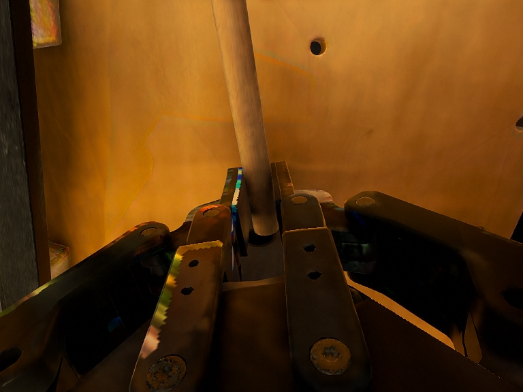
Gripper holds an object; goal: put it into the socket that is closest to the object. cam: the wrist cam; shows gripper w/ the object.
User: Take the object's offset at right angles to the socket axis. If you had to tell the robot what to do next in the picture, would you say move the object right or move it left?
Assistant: I'd say move it left.
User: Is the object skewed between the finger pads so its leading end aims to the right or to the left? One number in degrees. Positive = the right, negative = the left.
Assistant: 0
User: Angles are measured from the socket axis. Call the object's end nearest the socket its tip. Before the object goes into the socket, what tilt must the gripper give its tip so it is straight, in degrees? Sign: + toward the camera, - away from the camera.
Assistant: -2°
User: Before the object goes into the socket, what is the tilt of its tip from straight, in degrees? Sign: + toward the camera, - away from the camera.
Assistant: +2°
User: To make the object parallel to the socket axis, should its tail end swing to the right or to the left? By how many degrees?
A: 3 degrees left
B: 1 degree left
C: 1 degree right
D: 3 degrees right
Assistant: D
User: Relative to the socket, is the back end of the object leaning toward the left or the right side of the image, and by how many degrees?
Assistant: Toward the left side, 3 degrees
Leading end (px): [266, 229]
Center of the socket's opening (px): [259, 236]
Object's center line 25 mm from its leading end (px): [258, 180]
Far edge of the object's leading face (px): [265, 222]
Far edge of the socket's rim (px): [258, 228]
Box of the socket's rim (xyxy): [245, 228, 273, 245]
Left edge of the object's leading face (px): [254, 230]
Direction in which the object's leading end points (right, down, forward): [0.15, 0.88, 0.46]
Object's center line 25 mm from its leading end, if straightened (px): [262, 180]
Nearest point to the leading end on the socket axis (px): [258, 229]
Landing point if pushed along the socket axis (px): [267, 235]
